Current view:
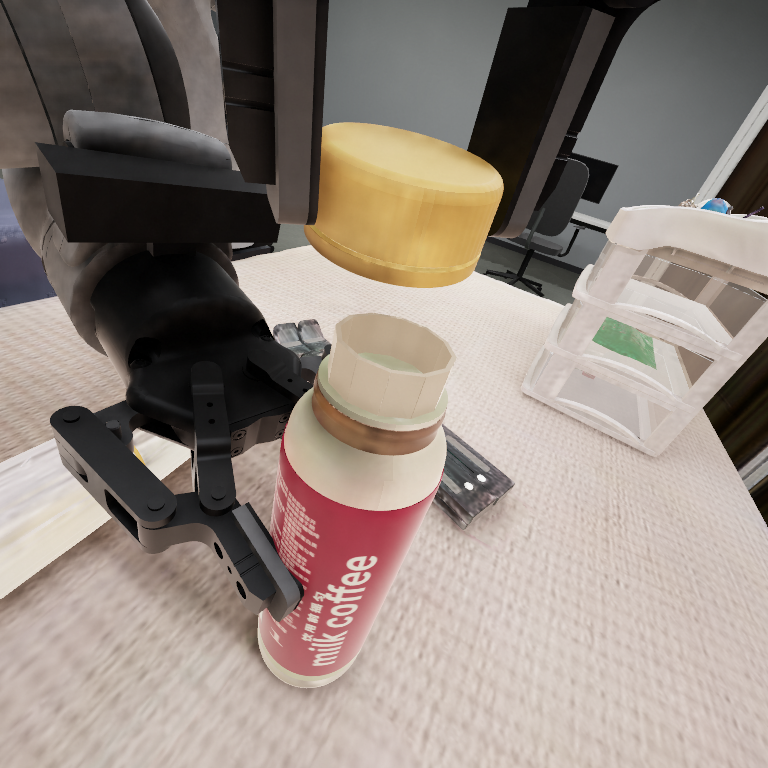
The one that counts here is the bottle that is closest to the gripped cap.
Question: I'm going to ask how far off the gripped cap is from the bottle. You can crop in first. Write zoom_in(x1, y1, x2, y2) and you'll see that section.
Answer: zoom_in(180, 80, 580, 480)
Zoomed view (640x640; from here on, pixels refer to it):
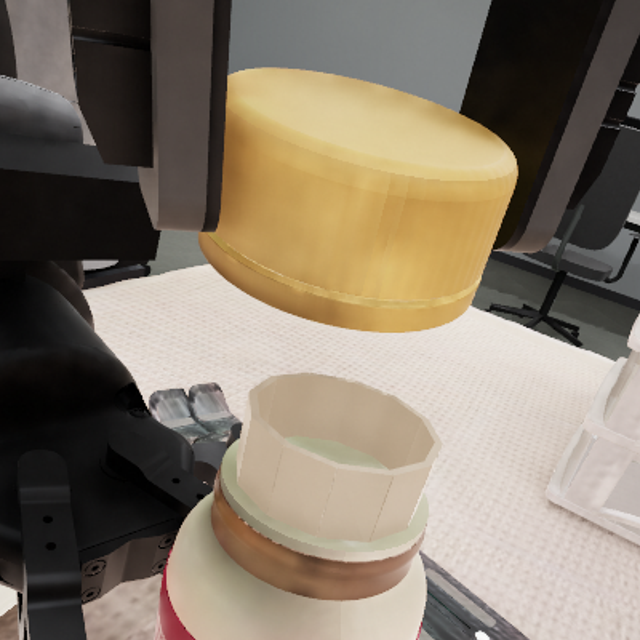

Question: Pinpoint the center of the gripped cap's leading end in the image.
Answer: (339, 257)

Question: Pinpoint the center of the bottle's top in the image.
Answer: (347, 417)

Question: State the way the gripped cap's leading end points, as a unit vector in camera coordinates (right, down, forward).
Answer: [-0.20, 0.69, 0.69]

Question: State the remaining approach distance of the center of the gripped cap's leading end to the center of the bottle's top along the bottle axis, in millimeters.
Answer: 25 mm

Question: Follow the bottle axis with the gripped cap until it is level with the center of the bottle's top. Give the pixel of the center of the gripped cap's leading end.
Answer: (300, 410)

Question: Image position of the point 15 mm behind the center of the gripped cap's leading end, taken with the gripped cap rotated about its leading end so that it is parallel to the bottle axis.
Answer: (368, 140)

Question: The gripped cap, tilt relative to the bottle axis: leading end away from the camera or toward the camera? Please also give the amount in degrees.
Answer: Away, 11°

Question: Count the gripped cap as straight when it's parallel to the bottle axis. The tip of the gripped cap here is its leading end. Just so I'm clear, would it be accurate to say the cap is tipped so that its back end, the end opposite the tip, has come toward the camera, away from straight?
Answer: Yes

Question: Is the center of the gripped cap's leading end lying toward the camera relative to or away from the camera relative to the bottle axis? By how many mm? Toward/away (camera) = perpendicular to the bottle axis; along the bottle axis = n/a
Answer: Toward, 2 mm

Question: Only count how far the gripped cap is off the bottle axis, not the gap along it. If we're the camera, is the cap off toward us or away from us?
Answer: toward us
